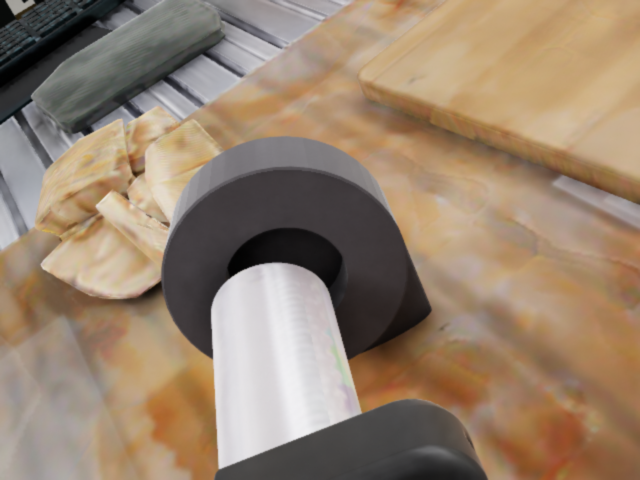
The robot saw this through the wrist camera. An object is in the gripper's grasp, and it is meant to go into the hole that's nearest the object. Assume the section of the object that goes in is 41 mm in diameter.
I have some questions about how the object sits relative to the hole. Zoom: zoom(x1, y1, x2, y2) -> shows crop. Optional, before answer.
zoom(60, 140, 400, 480)
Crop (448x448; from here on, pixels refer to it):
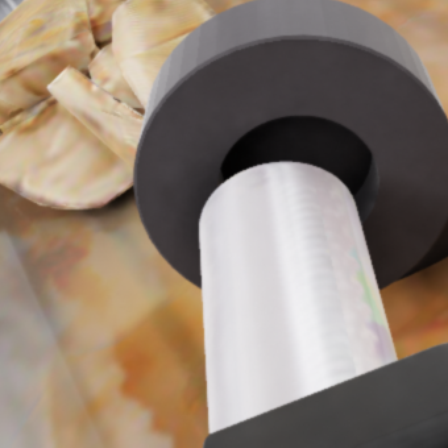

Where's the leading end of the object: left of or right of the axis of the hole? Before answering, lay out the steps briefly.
Leading end at (278, 221), hole at (299, 187)
Gap along the axis ≈ 6.6 mm
Pushed straight in, it lands at (277, 207)
Its miss has a component of 22.5 px left
Scale that way ≈ 3.77 px/mm
Offset = 22.5 / 3.77 = 6.0 mm
=> left

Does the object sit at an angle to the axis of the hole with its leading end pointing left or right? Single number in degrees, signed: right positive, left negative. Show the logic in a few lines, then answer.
Leading end at (278, 221)
50 mm back along its center line: (303, 376)
If it were straight, that would be at (285, 355)
The difference has a component of 16.0 px right
At about 4.69 px/mm, that's 16.0 / 4.69 = 3.4 mm
Its rear end leans asin(3.4 / 50) = 4° that way, so its leading end points left
=> -4

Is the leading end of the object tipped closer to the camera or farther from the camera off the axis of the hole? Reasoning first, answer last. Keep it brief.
Leading end at (278, 221)
50 mm back along its center line: (303, 376)
If it were straight, that would be at (285, 355)
The difference has a component of 24.4 px farther from the camera
At about 3.52 px/mm, that's 24.4 / 3.52 = 6.9 mm
Its rear end leans asin(6.9 / 50) = 8° that way, so its leading end points closer to the camera
=> closer

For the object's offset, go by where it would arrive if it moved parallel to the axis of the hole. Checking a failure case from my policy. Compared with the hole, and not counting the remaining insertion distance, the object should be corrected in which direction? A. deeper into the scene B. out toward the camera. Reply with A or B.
B

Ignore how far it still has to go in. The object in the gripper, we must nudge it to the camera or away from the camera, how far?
To the camera, 5.9 mm.

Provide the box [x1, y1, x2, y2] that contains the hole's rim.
[217, 115, 378, 252]

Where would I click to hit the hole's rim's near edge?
(294, 115)

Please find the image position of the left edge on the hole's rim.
(217, 193)

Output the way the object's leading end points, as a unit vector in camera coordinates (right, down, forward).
[-0.16, -0.59, 0.79]

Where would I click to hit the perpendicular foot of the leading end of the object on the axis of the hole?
(300, 200)
